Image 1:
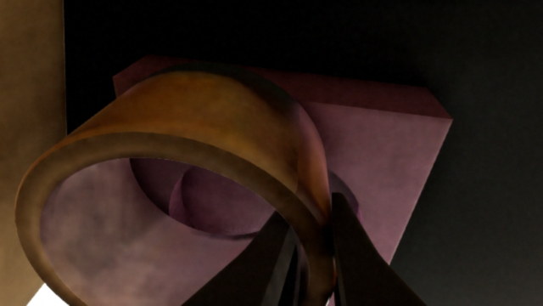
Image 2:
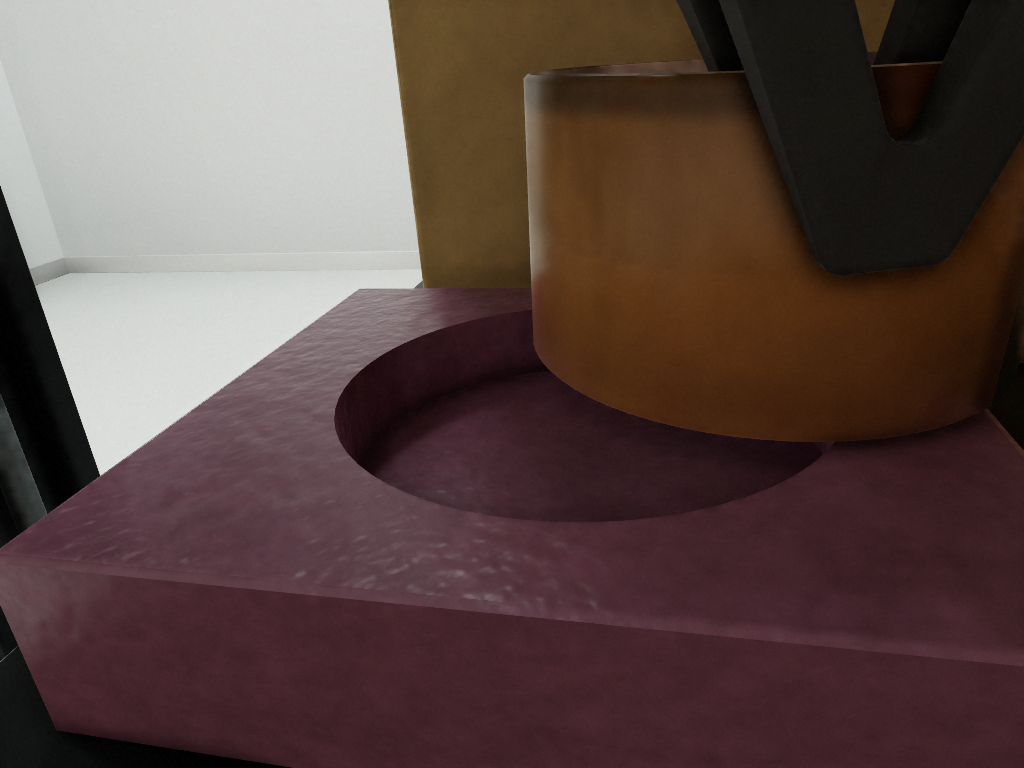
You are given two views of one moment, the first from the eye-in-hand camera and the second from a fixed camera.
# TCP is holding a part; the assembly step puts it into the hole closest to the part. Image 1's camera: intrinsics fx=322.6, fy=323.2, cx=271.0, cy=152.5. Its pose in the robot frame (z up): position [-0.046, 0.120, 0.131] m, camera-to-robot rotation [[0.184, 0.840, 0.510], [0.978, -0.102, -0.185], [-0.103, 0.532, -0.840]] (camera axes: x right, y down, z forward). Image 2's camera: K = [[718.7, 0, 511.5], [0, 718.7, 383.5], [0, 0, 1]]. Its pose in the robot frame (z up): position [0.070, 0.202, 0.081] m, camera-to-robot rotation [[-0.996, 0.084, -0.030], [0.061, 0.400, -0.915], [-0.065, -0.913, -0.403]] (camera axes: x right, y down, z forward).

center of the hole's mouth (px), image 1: (263, 229)
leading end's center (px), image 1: (217, 169)
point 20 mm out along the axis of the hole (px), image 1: (257, 267)
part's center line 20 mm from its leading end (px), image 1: (203, 202)
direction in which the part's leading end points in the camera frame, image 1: [0.09, -0.52, 0.85]
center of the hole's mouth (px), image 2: (580, 380)
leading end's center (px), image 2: (752, 335)
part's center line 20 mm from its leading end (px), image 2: (763, 230)
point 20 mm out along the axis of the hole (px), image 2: (577, 269)
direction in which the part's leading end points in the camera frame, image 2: [0.05, 0.91, 0.42]
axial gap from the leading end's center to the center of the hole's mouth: 1.4 mm
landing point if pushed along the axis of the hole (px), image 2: (752, 341)
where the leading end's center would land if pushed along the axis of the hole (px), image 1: (218, 167)
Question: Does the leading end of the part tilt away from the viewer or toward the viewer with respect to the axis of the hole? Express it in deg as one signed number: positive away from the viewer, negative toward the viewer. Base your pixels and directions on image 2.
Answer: 0.8
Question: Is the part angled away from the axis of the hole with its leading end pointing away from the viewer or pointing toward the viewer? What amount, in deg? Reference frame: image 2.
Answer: 0.8° away
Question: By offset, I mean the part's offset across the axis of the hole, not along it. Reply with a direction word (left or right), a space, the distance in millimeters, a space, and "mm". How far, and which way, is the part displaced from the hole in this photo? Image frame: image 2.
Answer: right 30.4 mm
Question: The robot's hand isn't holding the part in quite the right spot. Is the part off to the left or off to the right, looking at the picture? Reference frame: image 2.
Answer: It's off to the right.
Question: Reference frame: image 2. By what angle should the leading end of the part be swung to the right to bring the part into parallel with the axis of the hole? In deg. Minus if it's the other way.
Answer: 1.2
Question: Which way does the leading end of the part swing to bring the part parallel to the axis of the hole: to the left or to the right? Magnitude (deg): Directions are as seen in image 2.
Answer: 1.2° right
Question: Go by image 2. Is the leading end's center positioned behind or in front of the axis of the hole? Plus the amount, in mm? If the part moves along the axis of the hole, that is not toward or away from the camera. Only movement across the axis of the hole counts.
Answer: 20.2 mm behind
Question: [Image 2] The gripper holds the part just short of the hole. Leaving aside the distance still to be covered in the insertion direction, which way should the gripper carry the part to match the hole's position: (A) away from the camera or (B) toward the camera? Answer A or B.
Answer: B
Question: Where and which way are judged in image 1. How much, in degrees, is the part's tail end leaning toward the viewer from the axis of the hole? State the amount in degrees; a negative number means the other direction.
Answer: 1.3
